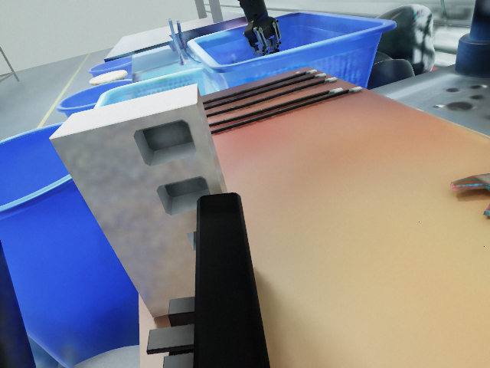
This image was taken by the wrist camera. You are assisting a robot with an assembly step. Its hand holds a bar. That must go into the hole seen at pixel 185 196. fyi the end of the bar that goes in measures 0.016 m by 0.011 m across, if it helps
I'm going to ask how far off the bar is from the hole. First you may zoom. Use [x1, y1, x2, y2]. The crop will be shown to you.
[140, 140, 330, 330]
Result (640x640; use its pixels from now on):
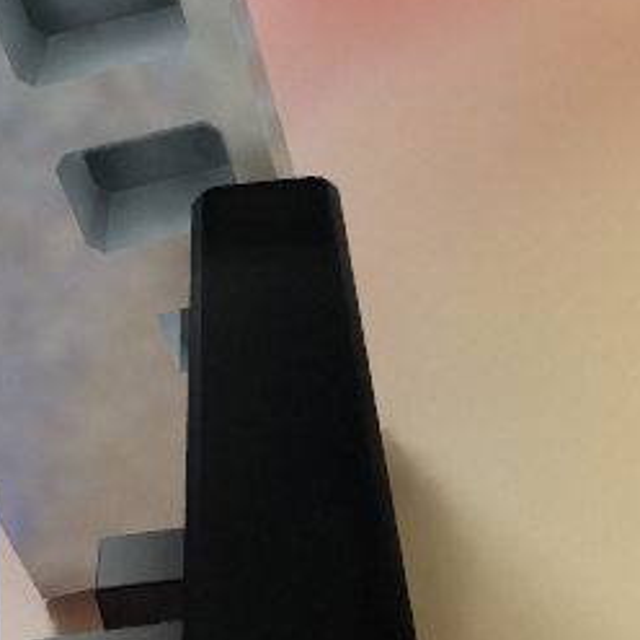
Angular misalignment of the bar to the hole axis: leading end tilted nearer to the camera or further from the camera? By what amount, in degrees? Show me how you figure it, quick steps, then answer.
If it were straight, the bar would be seen about 35° from end-on
It's seen about 36° from end-on
Its rear end leans 36 - 35 = 1° further from the camera, so its leading end points nearer to the camera
Final answer: 1° nearer
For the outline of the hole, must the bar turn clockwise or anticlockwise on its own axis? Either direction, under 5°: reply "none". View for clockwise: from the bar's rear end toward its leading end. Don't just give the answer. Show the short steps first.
Across its leading end, its midline runs from [200, 221] to [335, 207]
Matched to the hole, that would run from [202, 230] to [333, 199]
So it's rolled about 9° clockwise
Final answer: Anticlockwise
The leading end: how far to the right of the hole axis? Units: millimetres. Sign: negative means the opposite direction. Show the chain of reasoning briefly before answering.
Leading end at [268, 214], hole at [152, 188]
Gap along the axis ≈ 6.7 mm
Pushed straight in, it lands at [264, 182]
Its miss has a component of 112.8 px to the right
Scale that way ≈ 8.63 px/mm
Offset = 112.8 / 8.63 = 13.1 mm
Final answer: +13.1
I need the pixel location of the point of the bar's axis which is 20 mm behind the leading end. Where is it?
[277, 336]
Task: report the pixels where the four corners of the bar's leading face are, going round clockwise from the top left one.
[194, 181], [332, 167], [338, 246], [206, 260]
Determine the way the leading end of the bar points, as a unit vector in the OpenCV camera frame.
[-0.11, -0.54, 0.84]
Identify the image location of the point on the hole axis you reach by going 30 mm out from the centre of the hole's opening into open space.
[141, 366]
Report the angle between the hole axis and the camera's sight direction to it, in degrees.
33
